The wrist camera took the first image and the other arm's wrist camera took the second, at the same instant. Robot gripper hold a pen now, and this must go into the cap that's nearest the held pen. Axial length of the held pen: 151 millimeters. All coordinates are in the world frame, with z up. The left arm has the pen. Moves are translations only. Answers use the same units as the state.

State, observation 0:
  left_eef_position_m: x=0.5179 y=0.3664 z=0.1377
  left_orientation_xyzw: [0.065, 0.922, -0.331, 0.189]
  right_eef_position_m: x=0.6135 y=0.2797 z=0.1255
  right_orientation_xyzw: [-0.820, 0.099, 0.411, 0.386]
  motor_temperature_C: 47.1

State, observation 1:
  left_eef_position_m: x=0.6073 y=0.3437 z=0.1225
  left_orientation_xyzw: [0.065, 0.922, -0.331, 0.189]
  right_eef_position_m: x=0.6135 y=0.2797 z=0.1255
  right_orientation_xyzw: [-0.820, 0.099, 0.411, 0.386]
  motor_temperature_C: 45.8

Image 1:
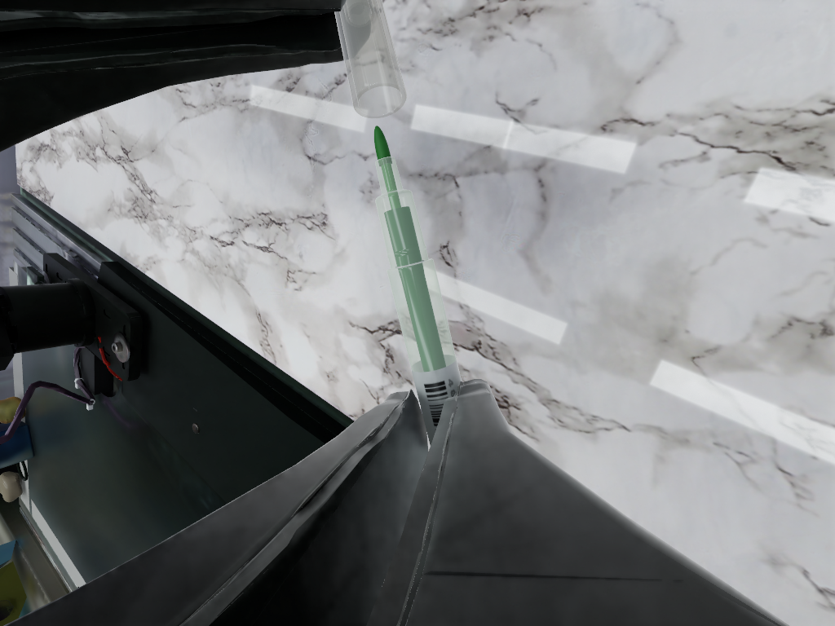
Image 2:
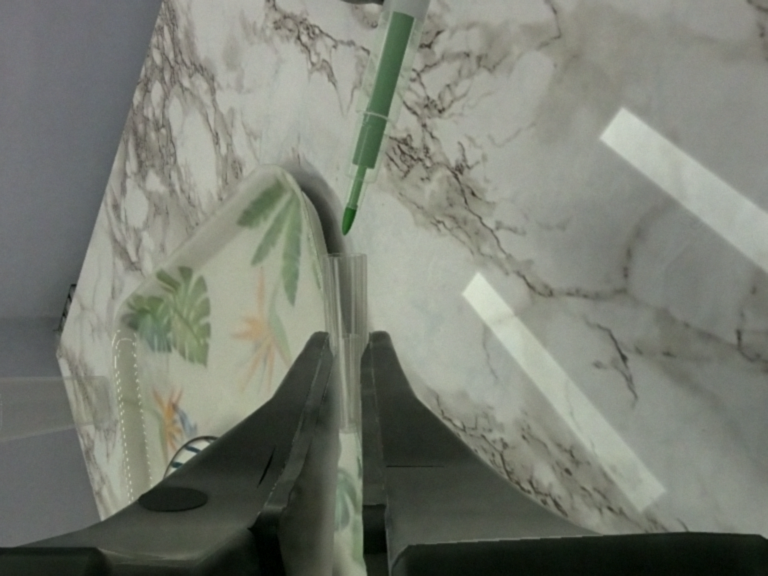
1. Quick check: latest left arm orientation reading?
[0.065, 0.922, -0.331, 0.189]
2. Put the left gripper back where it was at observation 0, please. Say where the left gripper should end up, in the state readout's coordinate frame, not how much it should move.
x=0.5179 y=0.3664 z=0.1377
